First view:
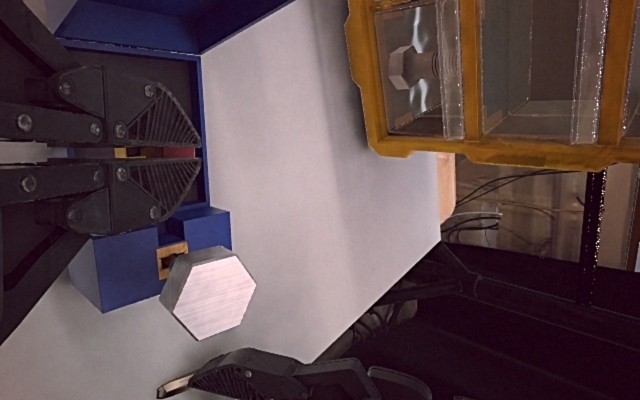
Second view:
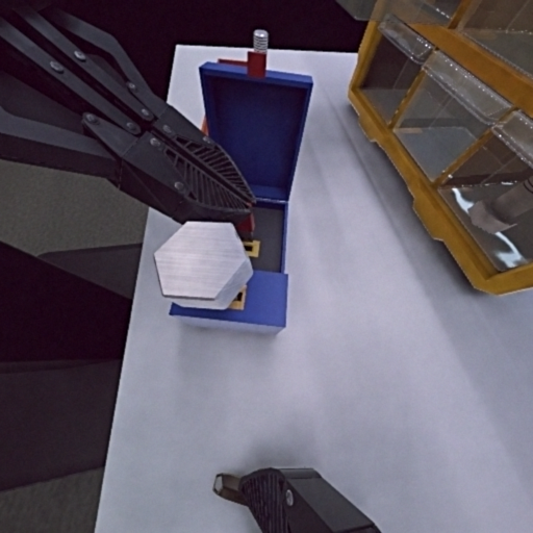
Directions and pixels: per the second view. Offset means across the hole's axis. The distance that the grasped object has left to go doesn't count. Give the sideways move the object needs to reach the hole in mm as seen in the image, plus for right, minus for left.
-2 mm
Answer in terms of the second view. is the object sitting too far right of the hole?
yes
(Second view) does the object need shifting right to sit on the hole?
no
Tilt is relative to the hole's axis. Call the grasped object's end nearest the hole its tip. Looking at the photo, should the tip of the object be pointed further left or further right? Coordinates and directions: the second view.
It should be pointed further left.
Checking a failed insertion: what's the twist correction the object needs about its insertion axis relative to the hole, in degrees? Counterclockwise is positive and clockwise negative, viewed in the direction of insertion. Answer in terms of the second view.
5°
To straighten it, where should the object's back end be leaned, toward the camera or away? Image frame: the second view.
It should be leaned toward the camera.
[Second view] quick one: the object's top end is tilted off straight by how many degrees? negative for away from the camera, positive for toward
-4°
